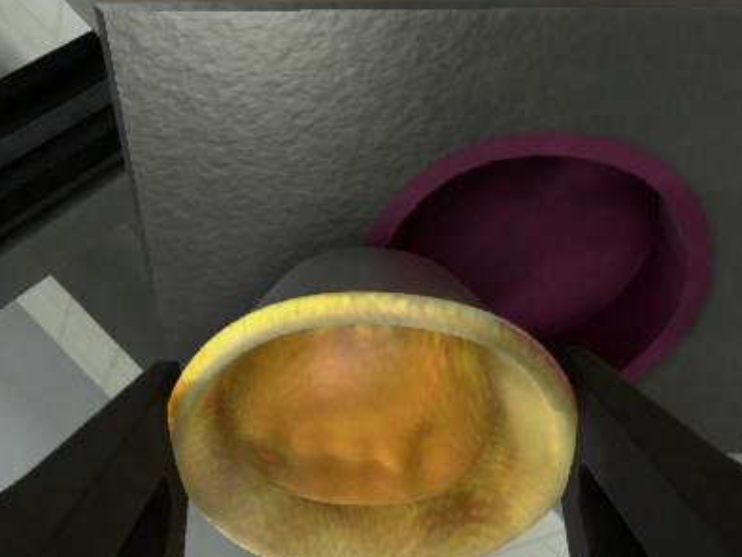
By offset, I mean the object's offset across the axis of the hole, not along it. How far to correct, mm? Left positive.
-23.5 mm
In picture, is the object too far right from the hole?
No
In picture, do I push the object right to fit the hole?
Yes
